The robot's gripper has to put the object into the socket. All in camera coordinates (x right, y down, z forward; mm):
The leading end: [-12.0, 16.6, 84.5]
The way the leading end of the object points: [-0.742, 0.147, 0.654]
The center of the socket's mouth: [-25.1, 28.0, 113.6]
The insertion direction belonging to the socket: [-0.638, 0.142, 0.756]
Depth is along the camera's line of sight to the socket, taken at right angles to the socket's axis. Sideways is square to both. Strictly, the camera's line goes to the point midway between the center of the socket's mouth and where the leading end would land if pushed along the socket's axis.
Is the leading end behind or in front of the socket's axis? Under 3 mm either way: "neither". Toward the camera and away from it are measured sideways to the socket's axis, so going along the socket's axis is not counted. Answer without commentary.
in front
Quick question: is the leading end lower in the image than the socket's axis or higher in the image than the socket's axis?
higher
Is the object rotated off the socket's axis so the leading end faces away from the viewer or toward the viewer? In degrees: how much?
8° toward
